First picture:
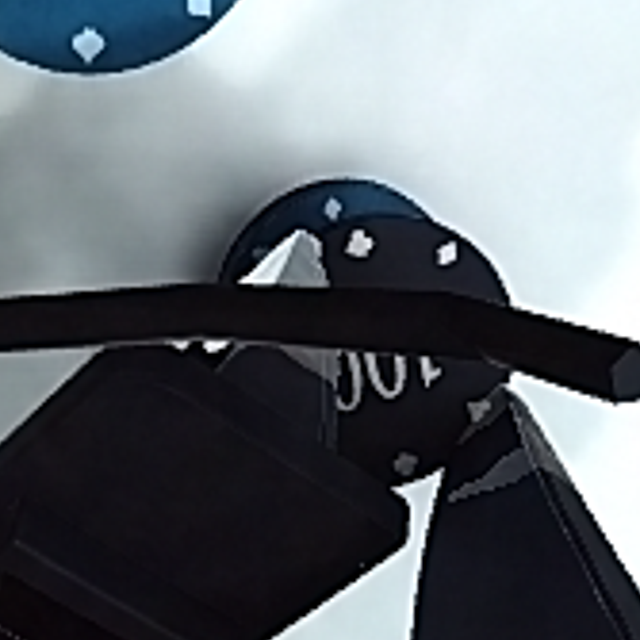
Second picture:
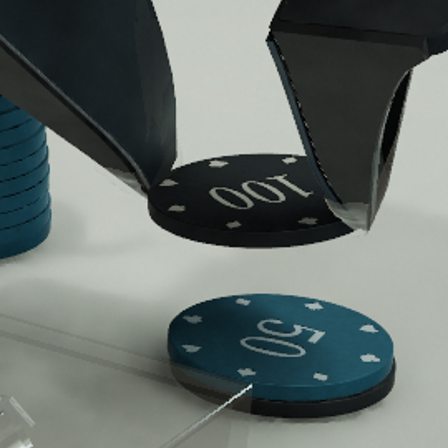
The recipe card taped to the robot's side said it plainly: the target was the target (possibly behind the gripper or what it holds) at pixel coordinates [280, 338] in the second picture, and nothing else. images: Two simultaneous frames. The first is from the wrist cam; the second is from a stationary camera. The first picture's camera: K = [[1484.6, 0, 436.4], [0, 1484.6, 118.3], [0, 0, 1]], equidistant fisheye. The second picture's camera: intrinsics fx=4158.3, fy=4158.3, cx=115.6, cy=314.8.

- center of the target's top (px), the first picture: (344, 311)
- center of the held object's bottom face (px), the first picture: (376, 351)
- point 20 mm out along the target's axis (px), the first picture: (396, 357)
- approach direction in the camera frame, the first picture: [-0.41, -0.20, 0.89]
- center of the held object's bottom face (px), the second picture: (262, 208)
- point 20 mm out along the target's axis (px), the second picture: (289, 229)
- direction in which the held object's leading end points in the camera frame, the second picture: [0.02, 0.93, 0.37]
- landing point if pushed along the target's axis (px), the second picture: (252, 333)
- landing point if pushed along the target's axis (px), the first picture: (318, 298)
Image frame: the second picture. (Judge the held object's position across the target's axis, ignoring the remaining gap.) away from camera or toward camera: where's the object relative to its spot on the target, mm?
away from camera, 1.2 mm
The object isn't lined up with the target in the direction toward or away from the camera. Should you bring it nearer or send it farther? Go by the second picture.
Nearer
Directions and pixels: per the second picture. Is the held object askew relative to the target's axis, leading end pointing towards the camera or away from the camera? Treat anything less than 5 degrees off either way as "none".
none
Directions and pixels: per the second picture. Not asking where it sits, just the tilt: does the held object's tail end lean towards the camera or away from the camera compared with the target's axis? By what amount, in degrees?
away, 1 degree
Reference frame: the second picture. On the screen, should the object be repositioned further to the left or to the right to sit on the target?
It should be repositioned further to the right.
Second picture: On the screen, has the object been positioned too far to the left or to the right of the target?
It has been positioned too far to the left.
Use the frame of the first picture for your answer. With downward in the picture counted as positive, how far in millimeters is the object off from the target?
-2.8 mm
